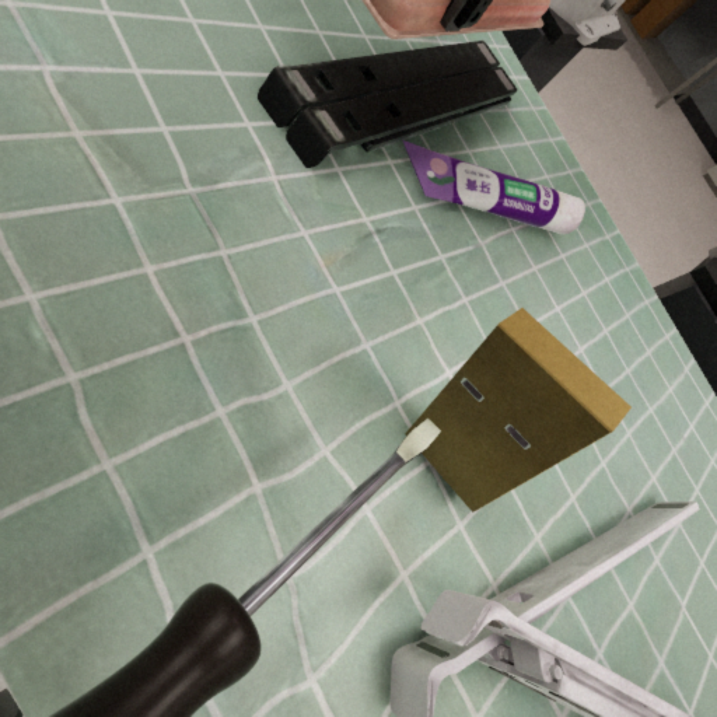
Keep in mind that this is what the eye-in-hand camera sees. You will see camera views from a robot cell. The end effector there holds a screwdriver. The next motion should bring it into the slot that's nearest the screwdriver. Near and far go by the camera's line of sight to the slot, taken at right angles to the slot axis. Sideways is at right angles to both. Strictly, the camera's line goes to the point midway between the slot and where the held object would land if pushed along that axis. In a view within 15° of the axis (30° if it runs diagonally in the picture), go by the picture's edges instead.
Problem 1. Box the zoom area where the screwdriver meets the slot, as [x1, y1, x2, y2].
[360, 370, 520, 530]
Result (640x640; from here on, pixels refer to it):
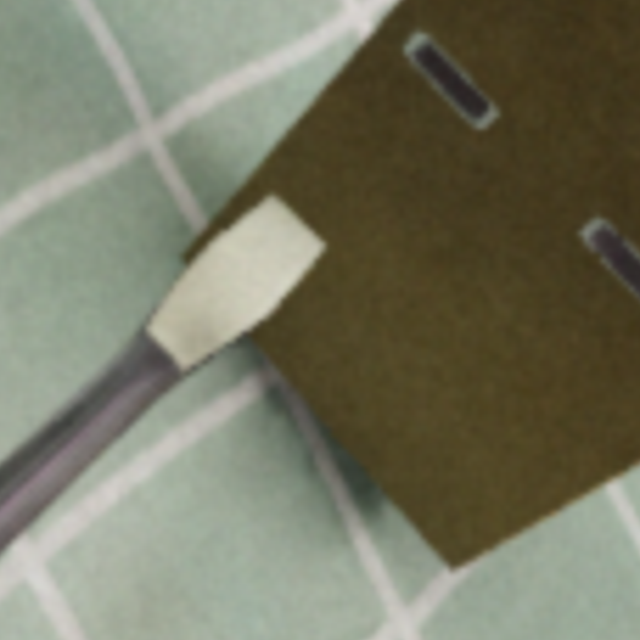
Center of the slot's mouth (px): (450, 80)
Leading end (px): (297, 222)
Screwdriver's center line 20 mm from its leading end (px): (190, 325)
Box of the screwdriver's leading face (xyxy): [268, 194, 326, 250]
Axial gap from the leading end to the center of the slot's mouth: 27 mm
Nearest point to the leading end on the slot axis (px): (300, 198)
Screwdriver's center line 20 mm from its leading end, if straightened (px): (171, 322)

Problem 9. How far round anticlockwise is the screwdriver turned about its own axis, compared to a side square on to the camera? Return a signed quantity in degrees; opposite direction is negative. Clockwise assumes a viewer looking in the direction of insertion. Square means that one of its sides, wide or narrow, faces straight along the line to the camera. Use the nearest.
4

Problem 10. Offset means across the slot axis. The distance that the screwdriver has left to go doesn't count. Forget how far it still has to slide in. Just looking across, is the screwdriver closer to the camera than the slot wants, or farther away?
farther away

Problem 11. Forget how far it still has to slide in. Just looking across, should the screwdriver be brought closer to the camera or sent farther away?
closer

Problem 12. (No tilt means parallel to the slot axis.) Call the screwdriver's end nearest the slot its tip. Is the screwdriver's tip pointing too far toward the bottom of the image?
No

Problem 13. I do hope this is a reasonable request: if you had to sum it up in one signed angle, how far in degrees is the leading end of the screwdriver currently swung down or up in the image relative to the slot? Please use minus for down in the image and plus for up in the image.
+4°

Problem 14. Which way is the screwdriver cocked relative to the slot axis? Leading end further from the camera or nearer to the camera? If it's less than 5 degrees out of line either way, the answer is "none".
Further

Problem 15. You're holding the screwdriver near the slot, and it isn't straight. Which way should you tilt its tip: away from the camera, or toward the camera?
toward
